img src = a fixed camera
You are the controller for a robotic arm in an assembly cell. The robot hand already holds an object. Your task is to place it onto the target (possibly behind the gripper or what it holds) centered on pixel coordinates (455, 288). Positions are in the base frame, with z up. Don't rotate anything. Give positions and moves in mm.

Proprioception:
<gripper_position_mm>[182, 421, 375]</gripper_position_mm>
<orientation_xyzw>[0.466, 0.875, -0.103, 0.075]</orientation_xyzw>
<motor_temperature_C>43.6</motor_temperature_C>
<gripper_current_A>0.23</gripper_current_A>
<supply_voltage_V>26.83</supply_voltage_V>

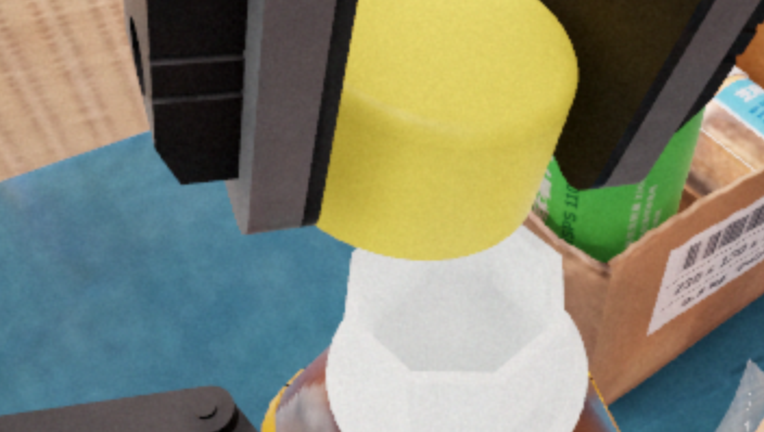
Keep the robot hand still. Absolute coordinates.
[182, 421, 375]
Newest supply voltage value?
26.83 V
